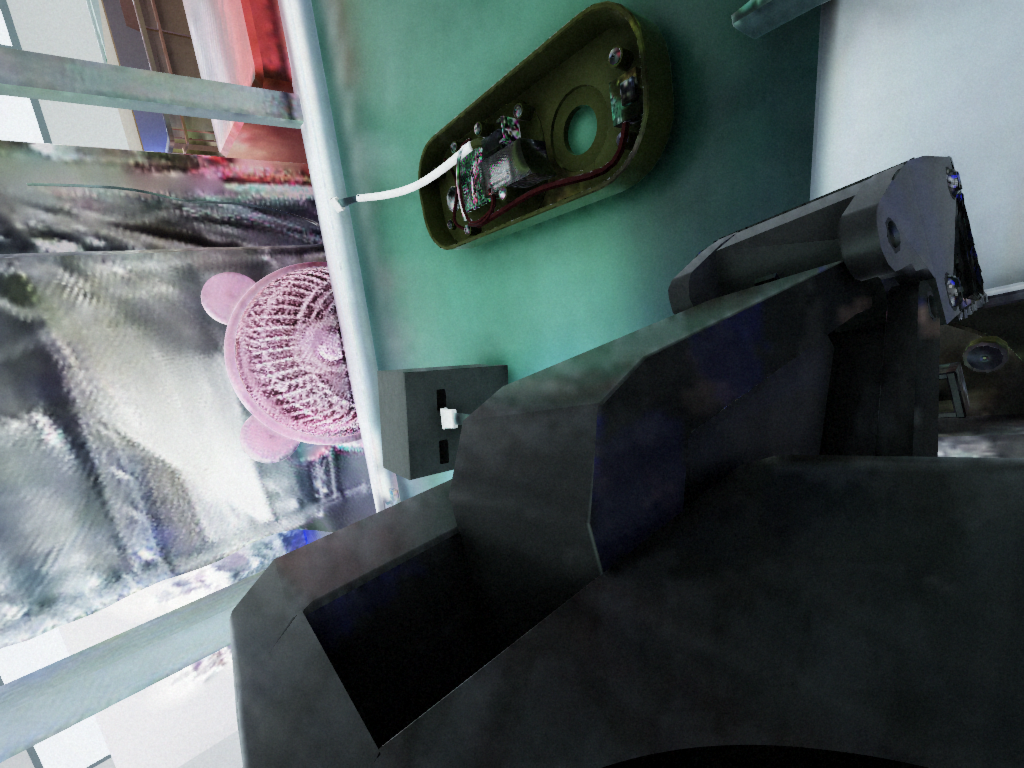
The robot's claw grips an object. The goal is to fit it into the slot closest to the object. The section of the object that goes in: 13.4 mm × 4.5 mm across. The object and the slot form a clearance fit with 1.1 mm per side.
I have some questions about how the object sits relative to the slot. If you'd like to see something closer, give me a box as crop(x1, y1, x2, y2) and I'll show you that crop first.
crop(390, 370, 500, 480)
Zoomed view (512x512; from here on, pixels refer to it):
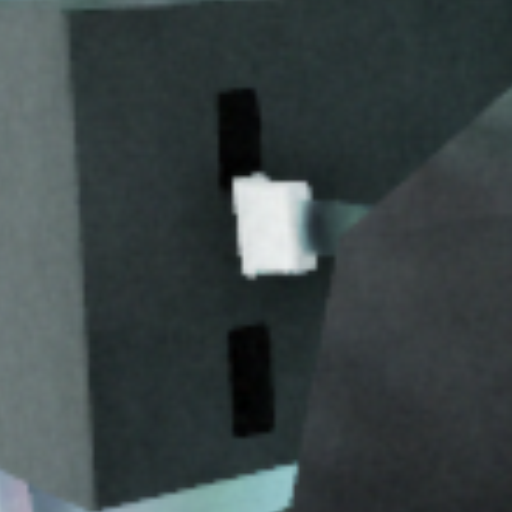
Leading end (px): [247, 226]
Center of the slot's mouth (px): [240, 145]
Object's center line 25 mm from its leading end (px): [345, 212]
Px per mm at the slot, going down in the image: 7.2
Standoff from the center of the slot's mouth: 7 mm
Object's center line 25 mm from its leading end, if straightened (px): [348, 247]
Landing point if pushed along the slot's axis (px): [220, 220]
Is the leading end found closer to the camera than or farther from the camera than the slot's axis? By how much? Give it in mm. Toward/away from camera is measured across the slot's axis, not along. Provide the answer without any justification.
Closer, 1 mm
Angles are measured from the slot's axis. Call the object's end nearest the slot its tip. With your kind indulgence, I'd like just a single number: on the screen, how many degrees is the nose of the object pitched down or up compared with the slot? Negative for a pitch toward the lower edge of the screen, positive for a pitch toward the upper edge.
-9.8°
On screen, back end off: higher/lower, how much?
Higher, 9.8°
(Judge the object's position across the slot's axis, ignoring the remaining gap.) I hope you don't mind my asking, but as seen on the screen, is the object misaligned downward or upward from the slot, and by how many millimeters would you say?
Downward, 11 mm
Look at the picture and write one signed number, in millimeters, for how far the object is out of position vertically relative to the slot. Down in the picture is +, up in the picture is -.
+11 mm
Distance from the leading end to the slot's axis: 11 mm
